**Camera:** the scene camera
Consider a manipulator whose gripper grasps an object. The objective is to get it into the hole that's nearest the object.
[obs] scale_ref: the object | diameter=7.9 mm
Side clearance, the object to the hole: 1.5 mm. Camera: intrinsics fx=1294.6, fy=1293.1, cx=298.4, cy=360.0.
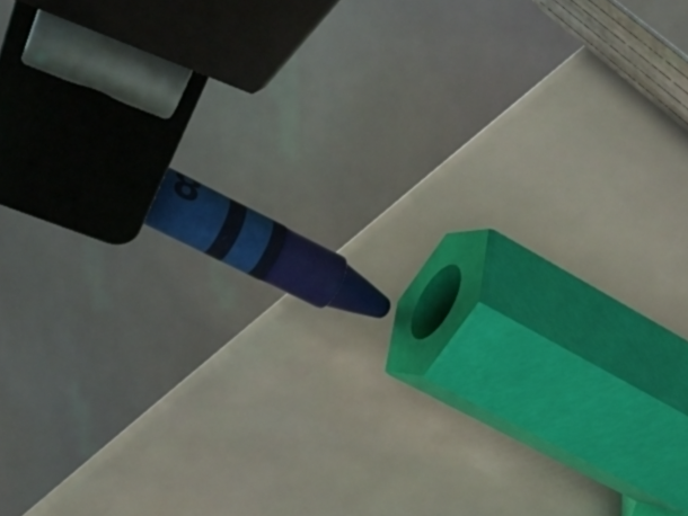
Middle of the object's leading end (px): (388, 310)
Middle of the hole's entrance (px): (435, 301)
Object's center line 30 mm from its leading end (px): (194, 214)
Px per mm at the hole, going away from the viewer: 3.0
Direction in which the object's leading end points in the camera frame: [0.86, 0.40, 0.32]
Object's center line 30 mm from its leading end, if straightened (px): (197, 209)
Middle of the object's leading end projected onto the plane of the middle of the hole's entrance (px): (398, 316)
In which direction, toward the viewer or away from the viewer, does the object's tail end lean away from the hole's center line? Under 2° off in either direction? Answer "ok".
ok
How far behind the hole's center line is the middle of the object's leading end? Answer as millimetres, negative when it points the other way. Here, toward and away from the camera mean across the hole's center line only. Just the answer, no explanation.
8.8
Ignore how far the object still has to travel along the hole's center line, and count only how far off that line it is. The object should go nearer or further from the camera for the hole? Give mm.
Nearer, 8.8 mm.
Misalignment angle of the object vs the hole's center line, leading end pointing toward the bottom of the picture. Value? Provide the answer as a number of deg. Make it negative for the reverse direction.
-1
